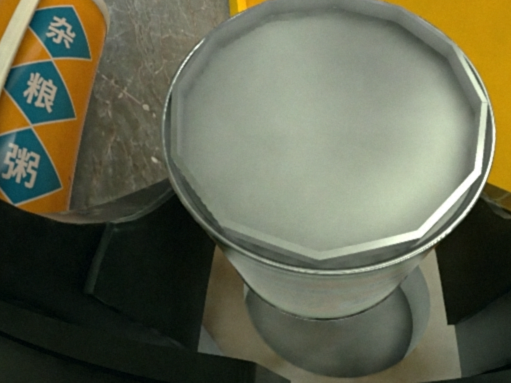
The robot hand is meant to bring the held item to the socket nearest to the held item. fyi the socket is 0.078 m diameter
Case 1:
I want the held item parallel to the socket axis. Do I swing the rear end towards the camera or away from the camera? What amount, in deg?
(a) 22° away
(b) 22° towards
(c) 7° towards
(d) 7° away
a
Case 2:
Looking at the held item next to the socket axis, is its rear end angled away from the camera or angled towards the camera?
towards
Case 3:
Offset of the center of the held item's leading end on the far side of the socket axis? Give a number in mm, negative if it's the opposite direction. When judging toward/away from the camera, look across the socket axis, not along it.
13.5
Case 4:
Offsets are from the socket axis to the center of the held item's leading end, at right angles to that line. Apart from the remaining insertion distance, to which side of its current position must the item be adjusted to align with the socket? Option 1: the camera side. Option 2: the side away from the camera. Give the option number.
1
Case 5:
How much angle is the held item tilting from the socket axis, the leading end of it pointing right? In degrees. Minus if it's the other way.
2
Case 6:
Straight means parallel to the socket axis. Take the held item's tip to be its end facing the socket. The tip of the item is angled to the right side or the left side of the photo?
It is angled to the right side.
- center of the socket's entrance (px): [340, 289]
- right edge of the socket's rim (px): [430, 312]
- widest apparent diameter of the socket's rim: 189 px
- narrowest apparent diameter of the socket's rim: 156 px
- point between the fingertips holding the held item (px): [325, 154]
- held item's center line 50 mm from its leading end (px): [326, 168]
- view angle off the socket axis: 32°
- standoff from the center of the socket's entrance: 21.5 mm
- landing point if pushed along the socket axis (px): [315, 255]
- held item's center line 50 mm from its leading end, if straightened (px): [348, 124]
